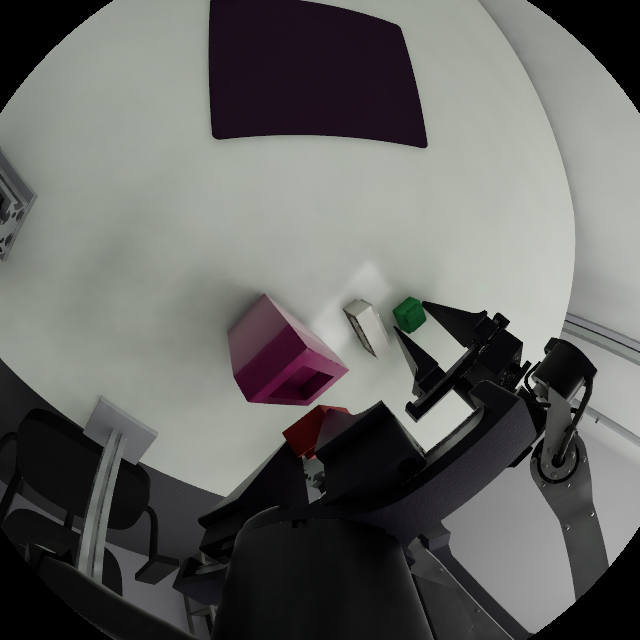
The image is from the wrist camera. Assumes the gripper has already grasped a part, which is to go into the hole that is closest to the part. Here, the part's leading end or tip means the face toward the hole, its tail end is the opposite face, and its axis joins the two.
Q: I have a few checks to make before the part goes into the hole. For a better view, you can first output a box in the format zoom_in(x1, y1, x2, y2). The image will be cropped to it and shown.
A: zoom_in(210, 310, 390, 490)
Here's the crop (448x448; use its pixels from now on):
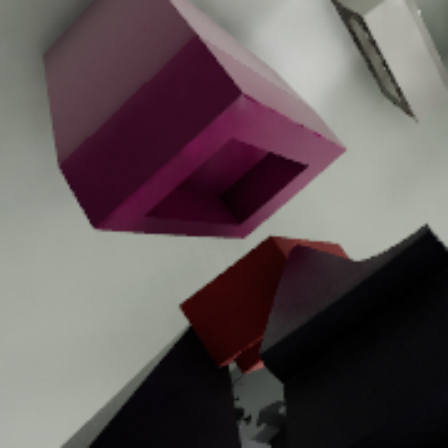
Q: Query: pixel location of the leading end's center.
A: [268, 271]
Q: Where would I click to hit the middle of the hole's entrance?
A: [236, 188]
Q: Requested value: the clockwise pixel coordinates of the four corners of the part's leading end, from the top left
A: [177, 305], [270, 235], [339, 243], [268, 297]
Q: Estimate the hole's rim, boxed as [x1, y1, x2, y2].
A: [143, 137, 309, 225]
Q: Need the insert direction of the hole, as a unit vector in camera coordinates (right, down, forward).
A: [-0.58, -0.67, 0.47]
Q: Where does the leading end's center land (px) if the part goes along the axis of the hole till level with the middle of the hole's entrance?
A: [216, 200]
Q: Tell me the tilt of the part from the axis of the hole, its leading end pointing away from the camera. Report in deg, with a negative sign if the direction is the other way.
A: 1
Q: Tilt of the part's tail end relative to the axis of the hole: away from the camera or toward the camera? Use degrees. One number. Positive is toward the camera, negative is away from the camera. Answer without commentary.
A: 1
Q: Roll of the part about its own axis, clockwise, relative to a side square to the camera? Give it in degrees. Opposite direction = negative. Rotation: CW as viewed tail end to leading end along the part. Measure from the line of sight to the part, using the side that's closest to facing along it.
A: -18
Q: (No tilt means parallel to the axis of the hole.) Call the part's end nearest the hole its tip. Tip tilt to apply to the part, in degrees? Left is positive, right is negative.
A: +2°
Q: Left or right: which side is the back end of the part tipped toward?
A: Left
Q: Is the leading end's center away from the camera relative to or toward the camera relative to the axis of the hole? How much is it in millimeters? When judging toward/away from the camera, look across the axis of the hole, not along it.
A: Unclear from this view: probably between 5.0 mm toward and 5.0 mm away. A closer look or another angle would help.
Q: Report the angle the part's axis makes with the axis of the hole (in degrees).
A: 2°
